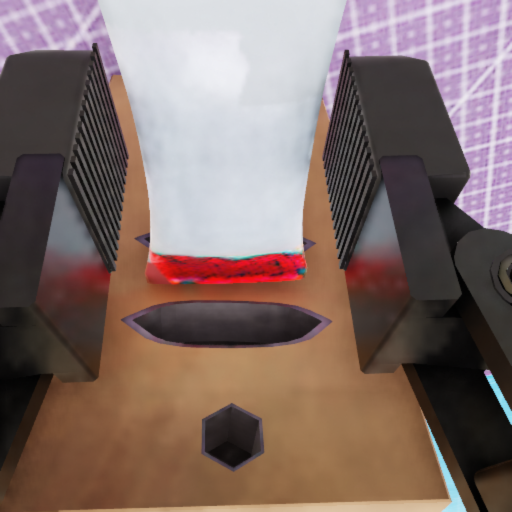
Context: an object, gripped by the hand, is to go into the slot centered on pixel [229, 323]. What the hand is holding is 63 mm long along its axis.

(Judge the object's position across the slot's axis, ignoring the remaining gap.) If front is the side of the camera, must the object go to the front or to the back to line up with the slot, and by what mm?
To the front, 8.1 mm.

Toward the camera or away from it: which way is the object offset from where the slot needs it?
Away

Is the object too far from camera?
Yes

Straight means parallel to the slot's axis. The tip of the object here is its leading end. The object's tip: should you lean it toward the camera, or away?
toward

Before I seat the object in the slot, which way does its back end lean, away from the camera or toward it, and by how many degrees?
Toward the camera, by 10 degrees.

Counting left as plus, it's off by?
1.2 mm

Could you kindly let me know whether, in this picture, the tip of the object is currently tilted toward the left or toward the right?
The tip is tilted toward the right.

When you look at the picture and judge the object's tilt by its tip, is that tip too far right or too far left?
The tip is too far right.

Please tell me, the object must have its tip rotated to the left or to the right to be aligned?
To the left.
